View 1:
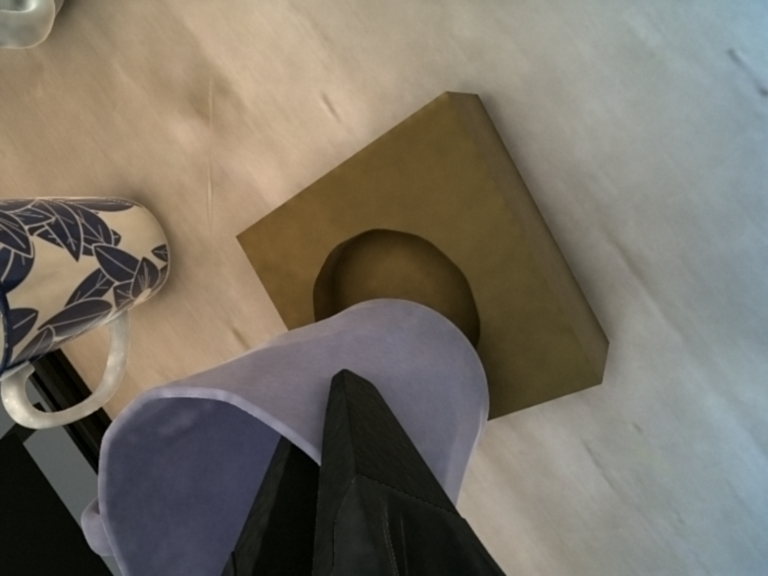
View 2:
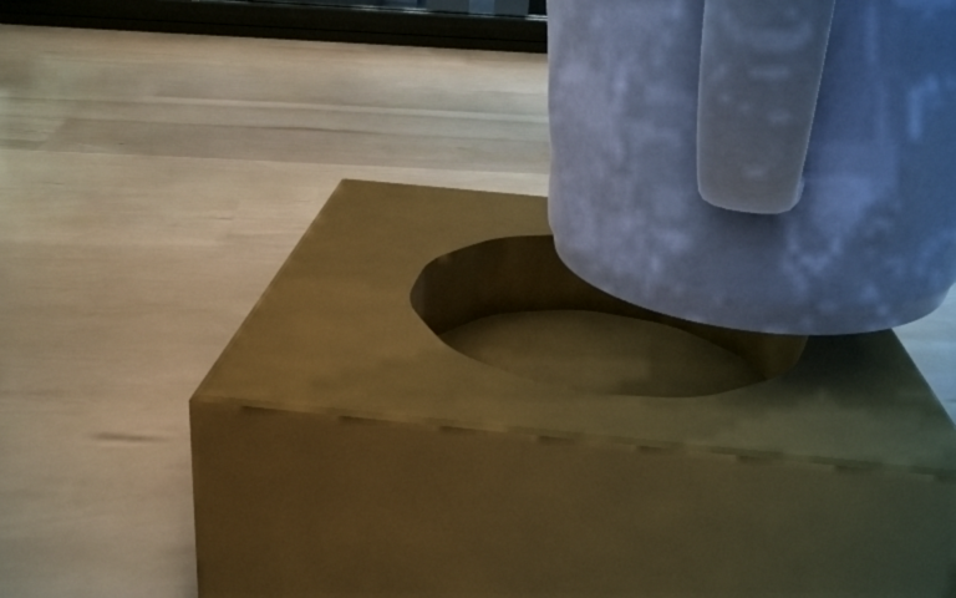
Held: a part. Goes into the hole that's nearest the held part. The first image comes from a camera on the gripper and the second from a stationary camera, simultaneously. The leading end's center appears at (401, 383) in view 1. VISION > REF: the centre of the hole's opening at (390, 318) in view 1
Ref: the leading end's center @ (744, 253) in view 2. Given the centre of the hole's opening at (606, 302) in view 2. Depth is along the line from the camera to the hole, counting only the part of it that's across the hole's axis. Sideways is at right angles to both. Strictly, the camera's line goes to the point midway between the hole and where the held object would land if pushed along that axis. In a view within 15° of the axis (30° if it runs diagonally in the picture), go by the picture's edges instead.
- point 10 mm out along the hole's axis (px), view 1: (380, 327)
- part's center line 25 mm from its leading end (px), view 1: (373, 412)
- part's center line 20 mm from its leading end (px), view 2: (761, 144)
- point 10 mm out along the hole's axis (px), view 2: (612, 252)
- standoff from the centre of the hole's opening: 13 mm
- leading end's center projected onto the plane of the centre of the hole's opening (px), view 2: (732, 318)
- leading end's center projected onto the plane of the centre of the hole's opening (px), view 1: (414, 370)
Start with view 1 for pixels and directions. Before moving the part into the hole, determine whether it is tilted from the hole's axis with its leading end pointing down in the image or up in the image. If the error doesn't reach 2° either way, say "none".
none
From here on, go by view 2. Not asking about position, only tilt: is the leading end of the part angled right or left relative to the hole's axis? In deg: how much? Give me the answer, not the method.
1.4° right
